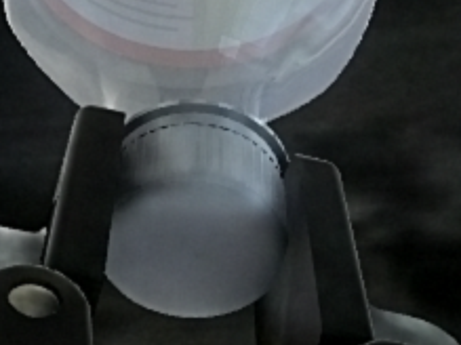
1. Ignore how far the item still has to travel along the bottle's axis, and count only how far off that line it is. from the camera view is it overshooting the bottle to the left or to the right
to the right
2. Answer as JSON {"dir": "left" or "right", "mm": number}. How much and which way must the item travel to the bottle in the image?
{"dir": "left", "mm": 1.6}
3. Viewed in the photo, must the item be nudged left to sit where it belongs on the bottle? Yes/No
Yes
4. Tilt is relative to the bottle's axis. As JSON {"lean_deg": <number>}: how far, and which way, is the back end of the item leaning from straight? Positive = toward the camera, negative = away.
{"lean_deg": 7}
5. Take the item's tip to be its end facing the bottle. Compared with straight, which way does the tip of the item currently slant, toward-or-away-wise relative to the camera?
Away from the camera
